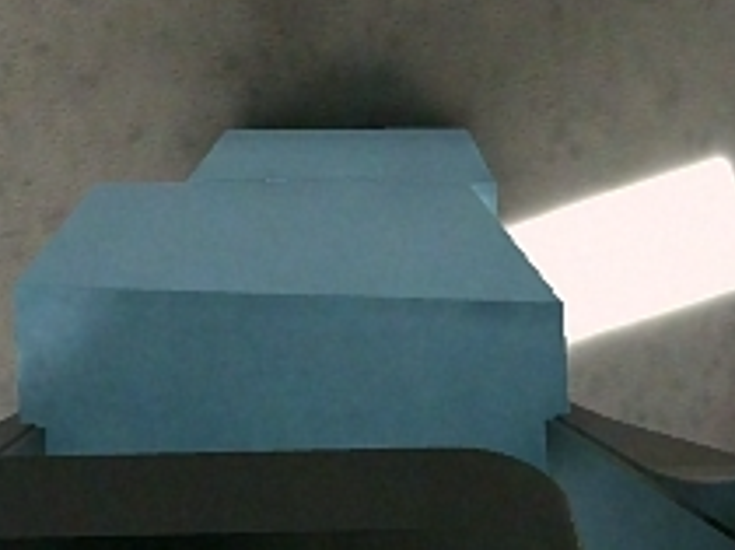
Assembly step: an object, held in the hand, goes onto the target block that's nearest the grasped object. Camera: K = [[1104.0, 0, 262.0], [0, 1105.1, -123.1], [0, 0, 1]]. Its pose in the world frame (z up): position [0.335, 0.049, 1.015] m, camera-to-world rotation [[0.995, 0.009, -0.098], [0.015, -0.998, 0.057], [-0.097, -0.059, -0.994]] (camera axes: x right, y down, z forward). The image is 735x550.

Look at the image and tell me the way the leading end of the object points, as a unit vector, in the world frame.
[-0.08, -0.03, -1.00]

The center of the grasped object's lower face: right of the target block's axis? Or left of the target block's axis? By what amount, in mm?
10.0 mm left

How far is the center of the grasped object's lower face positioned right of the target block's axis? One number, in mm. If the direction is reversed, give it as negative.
-10.0

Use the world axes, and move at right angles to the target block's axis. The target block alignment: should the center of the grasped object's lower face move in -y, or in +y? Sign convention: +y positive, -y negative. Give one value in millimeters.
-8.7

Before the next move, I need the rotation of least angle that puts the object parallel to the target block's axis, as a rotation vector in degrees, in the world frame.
[2, -5, 0]

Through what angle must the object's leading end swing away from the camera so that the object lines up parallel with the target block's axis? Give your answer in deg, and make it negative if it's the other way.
-2

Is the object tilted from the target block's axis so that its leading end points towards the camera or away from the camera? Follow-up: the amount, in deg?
2° away

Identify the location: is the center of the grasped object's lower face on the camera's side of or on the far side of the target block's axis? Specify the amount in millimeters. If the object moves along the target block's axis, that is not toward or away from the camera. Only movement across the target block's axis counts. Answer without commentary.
7.6 mm to the camera's side

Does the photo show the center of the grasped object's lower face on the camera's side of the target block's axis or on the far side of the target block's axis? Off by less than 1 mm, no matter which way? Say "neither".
Camera's side

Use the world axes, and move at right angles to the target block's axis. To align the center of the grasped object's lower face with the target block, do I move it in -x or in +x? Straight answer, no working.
+x

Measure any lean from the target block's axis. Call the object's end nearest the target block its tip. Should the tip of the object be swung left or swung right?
It should be swung right.

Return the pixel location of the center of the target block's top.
(344, 351)

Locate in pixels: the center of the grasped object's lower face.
(284, 366)

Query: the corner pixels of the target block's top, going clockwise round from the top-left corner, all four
(185, 178), (497, 176), (511, 531), (193, 524)

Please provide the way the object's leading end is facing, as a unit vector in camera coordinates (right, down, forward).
[0.01, 0.09, 1.00]

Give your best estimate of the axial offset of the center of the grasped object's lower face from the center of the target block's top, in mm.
32.2

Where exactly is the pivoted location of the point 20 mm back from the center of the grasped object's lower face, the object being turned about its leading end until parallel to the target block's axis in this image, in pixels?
(274, 419)

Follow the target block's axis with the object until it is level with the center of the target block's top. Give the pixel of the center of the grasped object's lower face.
(297, 301)
